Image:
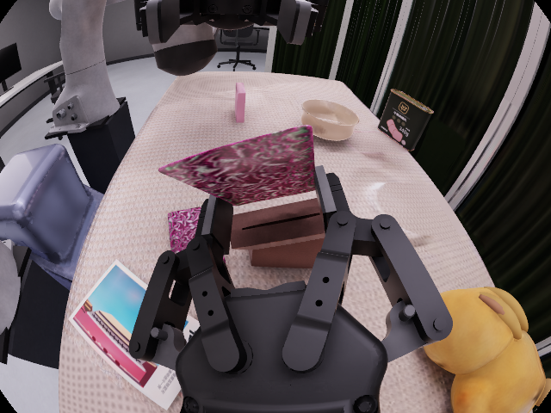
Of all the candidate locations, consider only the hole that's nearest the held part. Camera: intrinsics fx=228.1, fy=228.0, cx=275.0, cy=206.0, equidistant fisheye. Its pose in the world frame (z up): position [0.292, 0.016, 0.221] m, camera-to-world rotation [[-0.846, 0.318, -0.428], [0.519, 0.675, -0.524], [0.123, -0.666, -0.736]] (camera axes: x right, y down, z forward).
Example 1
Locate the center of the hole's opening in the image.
[279, 221]

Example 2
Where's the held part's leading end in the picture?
[274, 198]

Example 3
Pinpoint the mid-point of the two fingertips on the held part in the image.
[269, 190]

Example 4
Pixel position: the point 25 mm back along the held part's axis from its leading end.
[266, 189]

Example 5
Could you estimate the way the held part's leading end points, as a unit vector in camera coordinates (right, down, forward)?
[0.18, 0.16, 0.97]

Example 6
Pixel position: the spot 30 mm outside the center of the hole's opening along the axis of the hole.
[268, 215]

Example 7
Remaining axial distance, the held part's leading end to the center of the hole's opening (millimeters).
Hard to tell from nearly end-on: probably 8 to 25 mm. A side view would settle it.

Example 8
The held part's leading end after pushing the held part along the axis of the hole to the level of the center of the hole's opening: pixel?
[278, 201]

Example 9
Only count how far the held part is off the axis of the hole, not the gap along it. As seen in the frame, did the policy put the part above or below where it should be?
Above

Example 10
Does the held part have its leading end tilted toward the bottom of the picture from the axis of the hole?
no

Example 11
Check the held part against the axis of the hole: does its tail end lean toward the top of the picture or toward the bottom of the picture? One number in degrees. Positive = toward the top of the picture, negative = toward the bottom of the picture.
-2

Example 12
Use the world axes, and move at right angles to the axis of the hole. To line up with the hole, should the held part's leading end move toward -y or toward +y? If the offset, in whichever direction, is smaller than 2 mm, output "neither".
+y

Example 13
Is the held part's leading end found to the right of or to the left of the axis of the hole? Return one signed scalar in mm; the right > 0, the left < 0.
-0.9

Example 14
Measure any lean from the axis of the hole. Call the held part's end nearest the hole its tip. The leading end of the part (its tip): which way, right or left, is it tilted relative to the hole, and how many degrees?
Left, 3°

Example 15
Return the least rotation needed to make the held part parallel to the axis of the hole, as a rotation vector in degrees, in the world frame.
[3, 1, -2]

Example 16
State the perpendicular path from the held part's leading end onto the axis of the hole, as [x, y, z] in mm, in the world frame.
[5.2, 11.7, -7.1]

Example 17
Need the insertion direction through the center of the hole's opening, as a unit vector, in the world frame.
[-0.55, -0.24, -0.80]
